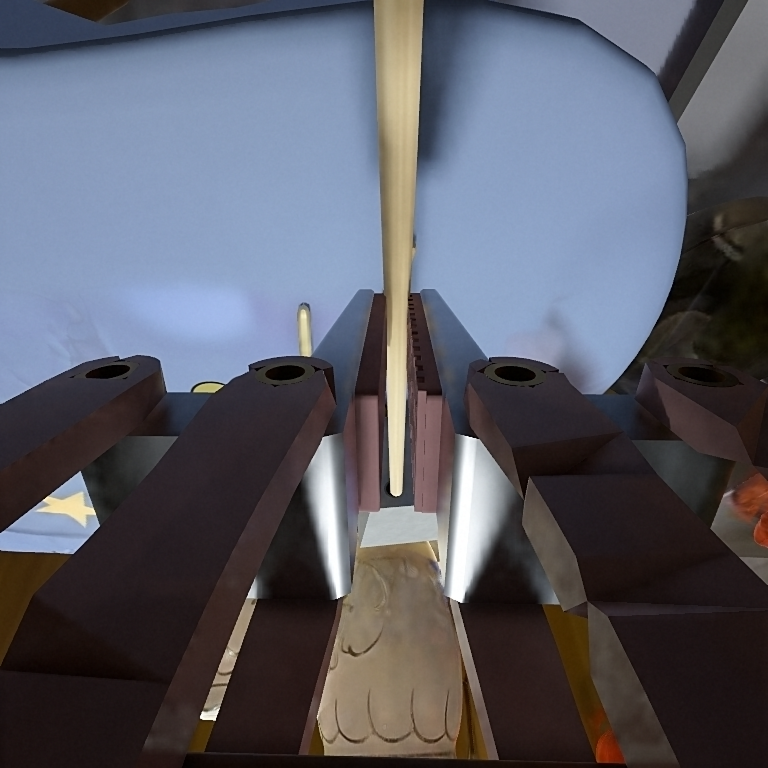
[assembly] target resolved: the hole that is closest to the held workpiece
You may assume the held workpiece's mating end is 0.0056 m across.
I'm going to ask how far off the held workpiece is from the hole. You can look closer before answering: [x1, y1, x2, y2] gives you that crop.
[340, 450, 440, 550]
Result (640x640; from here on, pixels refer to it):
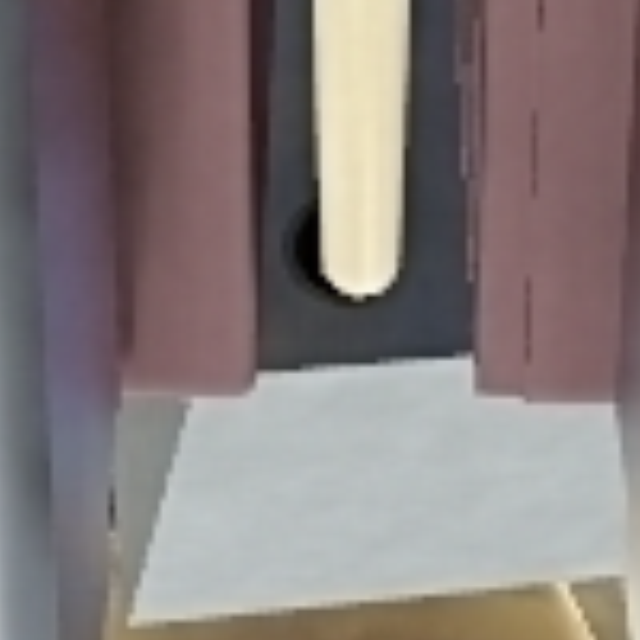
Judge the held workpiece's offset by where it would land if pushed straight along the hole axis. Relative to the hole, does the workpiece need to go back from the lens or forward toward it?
Back from the lens, 5.9 mm.
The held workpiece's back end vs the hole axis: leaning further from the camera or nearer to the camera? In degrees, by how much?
6° nearer
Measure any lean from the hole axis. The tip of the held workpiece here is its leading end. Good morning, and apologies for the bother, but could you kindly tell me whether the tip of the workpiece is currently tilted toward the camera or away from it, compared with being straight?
Away
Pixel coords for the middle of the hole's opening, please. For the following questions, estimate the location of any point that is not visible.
(341, 250)
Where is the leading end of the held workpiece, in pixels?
(360, 263)
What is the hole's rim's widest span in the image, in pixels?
97
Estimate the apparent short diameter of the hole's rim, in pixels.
86
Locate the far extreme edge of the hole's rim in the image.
(356, 209)
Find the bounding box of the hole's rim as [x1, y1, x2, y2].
[293, 205, 389, 295]
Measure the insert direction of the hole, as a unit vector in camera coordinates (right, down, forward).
[-0.14, 0.64, 0.76]
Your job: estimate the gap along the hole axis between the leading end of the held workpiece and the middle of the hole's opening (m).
0.0102
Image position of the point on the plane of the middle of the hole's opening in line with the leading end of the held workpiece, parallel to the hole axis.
(337, 327)
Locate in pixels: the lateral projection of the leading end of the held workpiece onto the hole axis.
(363, 185)
